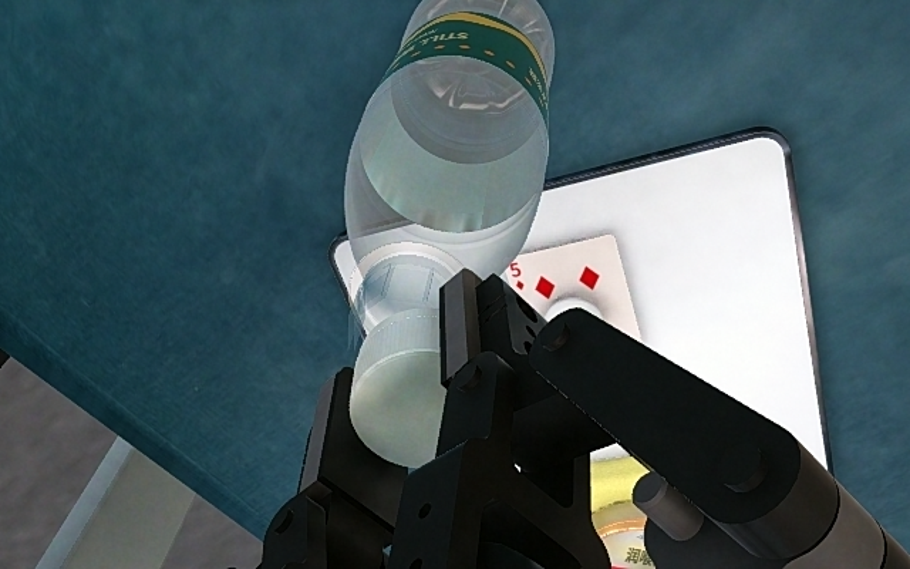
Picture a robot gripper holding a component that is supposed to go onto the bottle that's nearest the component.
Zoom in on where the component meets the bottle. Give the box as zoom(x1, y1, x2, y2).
zoom(330, 180, 660, 510)
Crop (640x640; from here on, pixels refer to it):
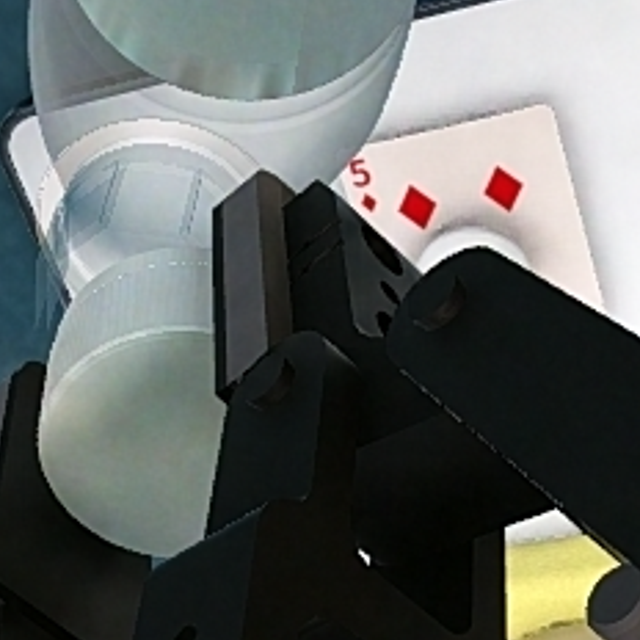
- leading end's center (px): [189, 359]
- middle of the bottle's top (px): [138, 311]
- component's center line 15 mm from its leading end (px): [186, 442]
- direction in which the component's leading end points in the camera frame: [-0.01, -0.51, 0.86]
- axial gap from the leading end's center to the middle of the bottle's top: 4.3 mm
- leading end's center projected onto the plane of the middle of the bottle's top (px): [194, 336]

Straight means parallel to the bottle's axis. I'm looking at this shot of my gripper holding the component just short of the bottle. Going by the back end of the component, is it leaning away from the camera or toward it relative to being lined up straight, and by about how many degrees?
Toward the camera, 3°

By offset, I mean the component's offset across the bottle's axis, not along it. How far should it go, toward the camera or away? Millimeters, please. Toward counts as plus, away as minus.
+1.7 mm

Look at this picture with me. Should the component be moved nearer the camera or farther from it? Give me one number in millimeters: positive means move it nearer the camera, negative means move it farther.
+1.7 mm
